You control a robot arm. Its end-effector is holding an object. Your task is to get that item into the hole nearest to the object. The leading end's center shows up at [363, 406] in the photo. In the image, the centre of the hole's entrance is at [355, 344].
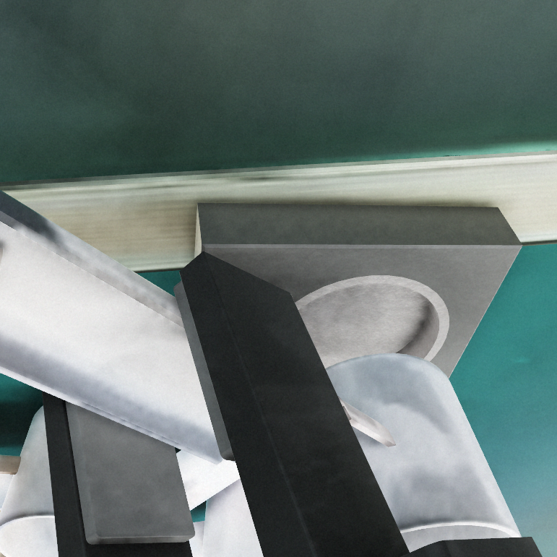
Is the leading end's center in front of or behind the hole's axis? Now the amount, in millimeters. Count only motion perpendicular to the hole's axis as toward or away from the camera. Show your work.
Leading end at [363, 406], hole at [355, 344]
Gap along the axis ≈ 28.1 mm
Pushed straight in, it lands at [344, 341]
Its miss has a component of 6.4 px toward the viewer
Scale that way ≈ 1.75 px/mm
Offset = 6.4 / 1.75 = 3.7 mm
=> in front, 3.7 mm
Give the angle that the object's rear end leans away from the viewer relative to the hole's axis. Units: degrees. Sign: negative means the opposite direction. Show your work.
Leading end at [363, 406]
30 mm back along its center line: [389, 491]
If it were straight, that would be at [389, 491]
The difference has a component of 0.7 px toward the viewer
At about 1.51 px/mm, that's 0.7 / 1.51 = 0.5 mm
Its rear end leans asin(0.5 / 30) = 1° that way, so its leading end points away from the viewer
=> -1
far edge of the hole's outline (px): [368, 390]
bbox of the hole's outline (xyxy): [272, 283, 439, 394]
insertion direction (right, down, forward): [-0.12, -0.73, 0.67]
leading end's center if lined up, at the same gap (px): [375, 409]
